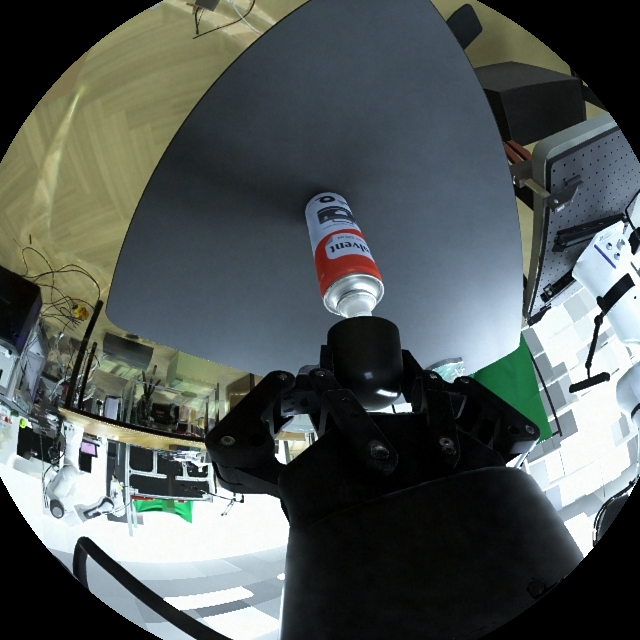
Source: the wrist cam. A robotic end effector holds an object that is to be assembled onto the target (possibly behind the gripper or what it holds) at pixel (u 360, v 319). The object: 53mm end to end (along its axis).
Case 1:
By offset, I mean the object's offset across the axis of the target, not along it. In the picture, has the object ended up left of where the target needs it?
Yes

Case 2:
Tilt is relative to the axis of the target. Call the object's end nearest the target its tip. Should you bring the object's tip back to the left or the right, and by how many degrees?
The left, 10.8°

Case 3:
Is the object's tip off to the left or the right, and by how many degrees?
The right, 10.8°

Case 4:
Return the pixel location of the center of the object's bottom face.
(363, 336)

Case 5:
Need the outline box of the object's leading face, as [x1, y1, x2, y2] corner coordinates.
[327, 315, 399, 352]

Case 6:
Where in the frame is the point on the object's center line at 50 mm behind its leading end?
(365, 404)

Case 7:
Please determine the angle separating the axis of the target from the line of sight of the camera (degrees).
57.3 degrees

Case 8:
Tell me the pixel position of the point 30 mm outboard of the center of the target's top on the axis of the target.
(370, 354)

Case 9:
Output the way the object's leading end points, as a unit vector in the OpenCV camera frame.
[0.05, -0.83, 0.56]

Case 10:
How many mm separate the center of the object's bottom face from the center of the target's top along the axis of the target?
14.6 mm

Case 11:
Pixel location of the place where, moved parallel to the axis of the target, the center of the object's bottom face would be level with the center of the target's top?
(358, 320)

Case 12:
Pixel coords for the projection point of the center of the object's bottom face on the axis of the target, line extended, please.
(365, 336)

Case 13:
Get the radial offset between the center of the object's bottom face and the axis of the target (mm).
1.6 mm
